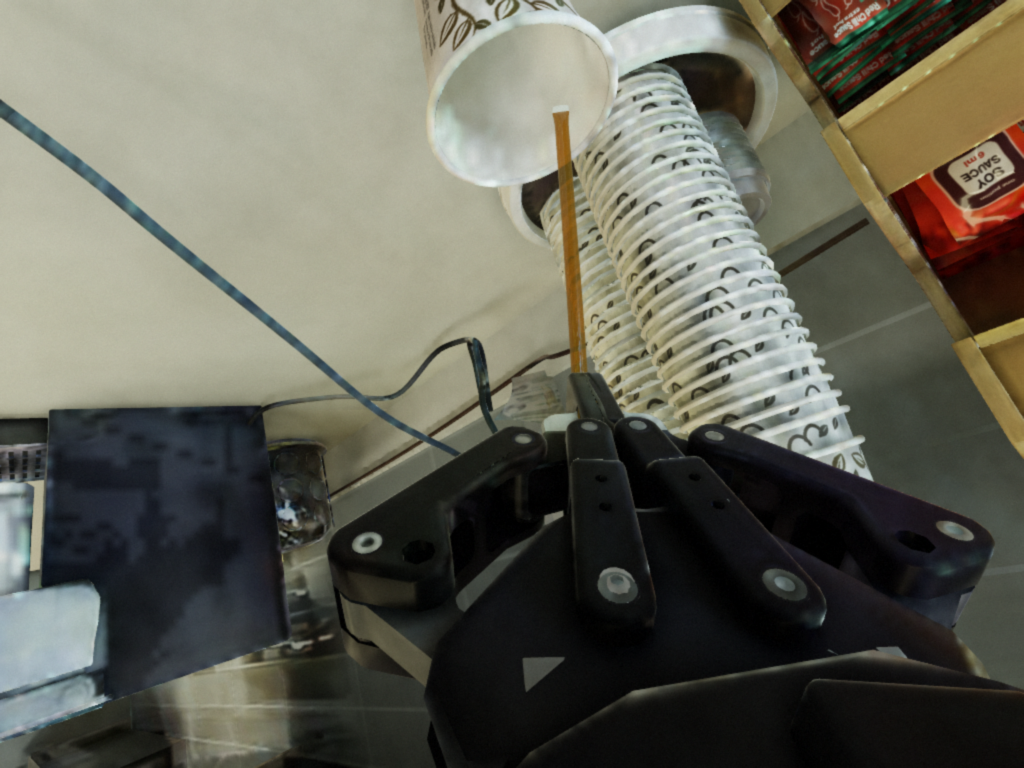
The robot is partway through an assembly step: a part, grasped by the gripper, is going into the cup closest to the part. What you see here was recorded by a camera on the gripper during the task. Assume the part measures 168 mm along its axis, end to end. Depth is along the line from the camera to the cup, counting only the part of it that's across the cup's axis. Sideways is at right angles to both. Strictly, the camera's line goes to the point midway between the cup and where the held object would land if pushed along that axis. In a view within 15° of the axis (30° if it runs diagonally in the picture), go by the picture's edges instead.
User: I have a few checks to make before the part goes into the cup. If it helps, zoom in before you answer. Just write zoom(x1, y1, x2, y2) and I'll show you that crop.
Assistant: zoom(300, 0, 760, 460)
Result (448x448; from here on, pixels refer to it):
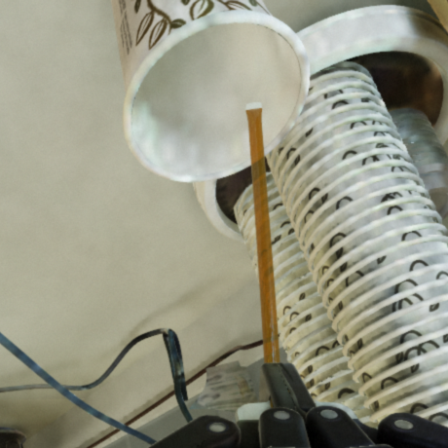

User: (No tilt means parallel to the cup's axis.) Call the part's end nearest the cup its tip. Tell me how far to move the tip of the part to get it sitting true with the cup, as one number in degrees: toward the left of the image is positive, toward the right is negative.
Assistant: 14°

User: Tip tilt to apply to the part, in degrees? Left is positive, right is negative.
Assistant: +14°

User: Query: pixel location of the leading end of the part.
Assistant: [253, 102]

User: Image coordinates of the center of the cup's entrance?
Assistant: [218, 114]

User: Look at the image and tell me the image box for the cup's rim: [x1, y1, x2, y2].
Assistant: [130, 23, 303, 178]

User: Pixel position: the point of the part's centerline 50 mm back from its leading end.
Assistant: [259, 196]

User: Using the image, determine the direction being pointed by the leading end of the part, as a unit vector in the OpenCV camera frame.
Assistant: [-0.03, -0.96, 0.28]

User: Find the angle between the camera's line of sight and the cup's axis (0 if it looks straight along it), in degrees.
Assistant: 46 deg

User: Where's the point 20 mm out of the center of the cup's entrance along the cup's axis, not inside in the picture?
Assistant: [230, 147]

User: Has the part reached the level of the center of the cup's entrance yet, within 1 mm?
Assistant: No

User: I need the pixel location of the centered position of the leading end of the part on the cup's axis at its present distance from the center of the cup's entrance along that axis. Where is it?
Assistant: [220, 120]

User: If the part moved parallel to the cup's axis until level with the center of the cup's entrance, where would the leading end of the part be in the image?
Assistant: [250, 96]
